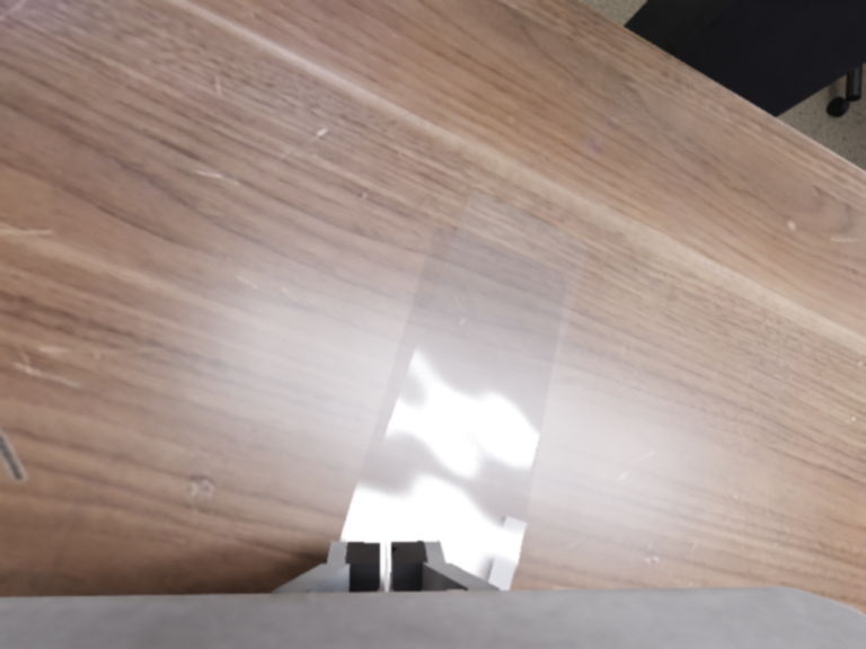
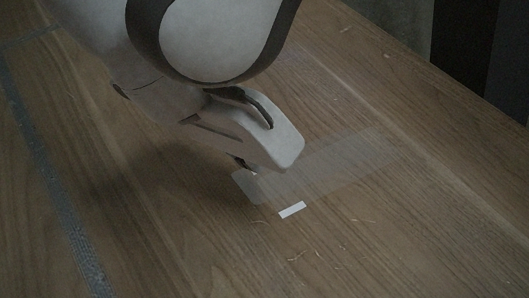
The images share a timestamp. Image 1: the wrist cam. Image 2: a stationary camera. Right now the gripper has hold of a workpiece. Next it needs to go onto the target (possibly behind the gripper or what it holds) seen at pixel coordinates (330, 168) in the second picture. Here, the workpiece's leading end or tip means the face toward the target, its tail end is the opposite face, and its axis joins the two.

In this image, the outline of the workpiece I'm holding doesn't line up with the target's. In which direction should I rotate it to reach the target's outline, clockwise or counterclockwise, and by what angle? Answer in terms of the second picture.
Clockwise, 2°.

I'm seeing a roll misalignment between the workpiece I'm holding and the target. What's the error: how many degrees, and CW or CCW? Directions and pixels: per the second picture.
2° CCW

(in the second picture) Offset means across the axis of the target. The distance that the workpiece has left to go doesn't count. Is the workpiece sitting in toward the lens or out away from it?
in

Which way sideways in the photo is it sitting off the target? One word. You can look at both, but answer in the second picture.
left

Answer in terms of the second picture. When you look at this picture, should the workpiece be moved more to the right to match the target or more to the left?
right

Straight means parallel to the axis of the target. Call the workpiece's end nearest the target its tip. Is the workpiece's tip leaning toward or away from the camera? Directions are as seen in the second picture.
It's leaning toward the camera.

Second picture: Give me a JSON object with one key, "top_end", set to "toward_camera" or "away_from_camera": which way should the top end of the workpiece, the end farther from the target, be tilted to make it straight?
{"top_end": "toward_camera"}

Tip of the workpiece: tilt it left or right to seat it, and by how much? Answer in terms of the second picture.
Right by 3°

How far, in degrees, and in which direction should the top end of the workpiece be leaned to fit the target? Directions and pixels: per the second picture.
3° to the left

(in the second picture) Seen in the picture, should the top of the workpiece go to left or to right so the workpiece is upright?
left
